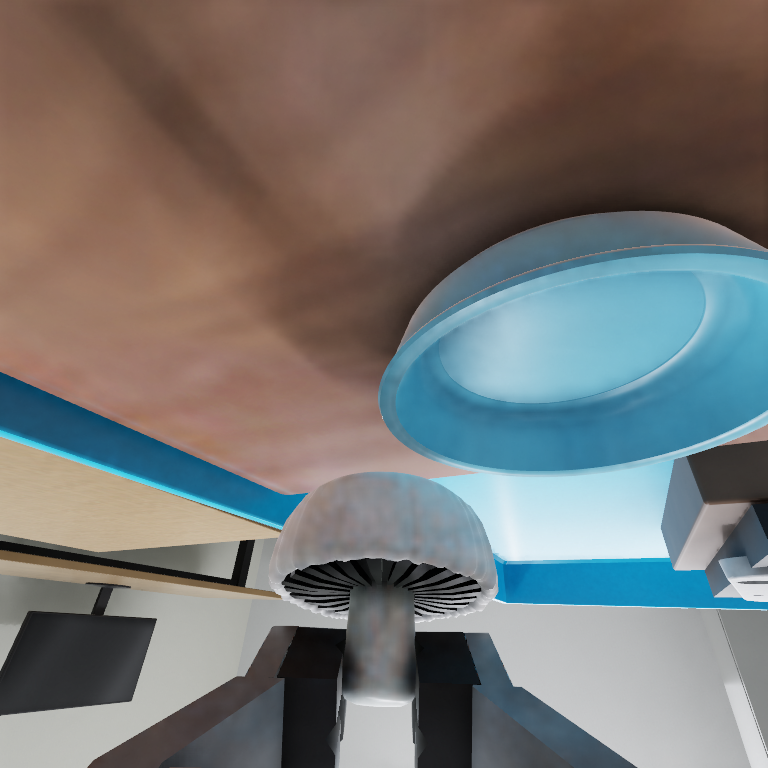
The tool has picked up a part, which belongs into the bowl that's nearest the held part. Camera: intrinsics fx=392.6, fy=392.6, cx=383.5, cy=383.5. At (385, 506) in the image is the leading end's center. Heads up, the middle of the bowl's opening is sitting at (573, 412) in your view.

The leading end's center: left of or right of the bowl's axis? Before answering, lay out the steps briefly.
Leading end at (385, 506), bowl at (573, 412)
Gap along the axis ≈ 11.7 mm
Pushed straight in, it lands at (387, 459)
Its miss has a component of 184.7 px left
Scale that way ≈ 4.7 px/mm
Offset = 184.7 / 4.7 = 39.3 mm
Answer: Left

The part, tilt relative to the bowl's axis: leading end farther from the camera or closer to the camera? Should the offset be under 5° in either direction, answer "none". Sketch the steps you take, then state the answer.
If it were straight, the part would be seen about 75° from end-on
It's seen about 64° from end-on
Its back end leans 75 - 64 = 11° closer to the camera, so its leading end points farther from the camera
Answer: Farther

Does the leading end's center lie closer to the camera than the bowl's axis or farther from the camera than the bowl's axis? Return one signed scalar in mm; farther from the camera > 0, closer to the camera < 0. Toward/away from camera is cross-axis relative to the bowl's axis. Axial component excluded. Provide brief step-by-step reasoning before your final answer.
Leading end at (385, 506), bowl at (573, 412)
Gap along the axis ≈ 11.7 mm
Pushed straight in, it lands at (387, 459)
Its miss has a component of 39.7 px farther from the camera
Scale that way ≈ 1.92 px/mm
Offset = 39.7 / 1.92 = 20.7 mm
Answer: 20.7

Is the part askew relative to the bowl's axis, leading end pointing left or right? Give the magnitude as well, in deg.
3° left

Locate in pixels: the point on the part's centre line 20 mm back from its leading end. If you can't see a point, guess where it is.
(381, 602)

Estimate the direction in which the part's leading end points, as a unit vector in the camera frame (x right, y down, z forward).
[0.04, -0.73, 0.68]

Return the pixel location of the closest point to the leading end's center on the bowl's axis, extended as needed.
(588, 473)

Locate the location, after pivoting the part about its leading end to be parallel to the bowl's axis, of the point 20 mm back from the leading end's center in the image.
(380, 605)
